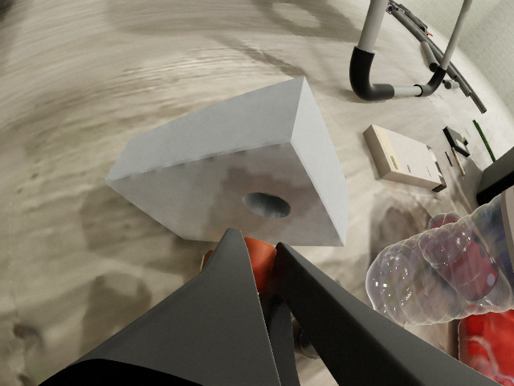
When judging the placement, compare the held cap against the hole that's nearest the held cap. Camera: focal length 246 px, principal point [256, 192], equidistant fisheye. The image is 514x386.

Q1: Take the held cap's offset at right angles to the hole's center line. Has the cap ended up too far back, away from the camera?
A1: Yes

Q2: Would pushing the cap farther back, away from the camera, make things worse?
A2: Yes

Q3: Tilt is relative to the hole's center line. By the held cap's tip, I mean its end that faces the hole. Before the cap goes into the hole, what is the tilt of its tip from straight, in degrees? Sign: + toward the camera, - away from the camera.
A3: +5.2°

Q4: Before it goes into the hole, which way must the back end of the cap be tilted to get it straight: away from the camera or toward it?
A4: The back end must be tilted 5.2° toward the camera.
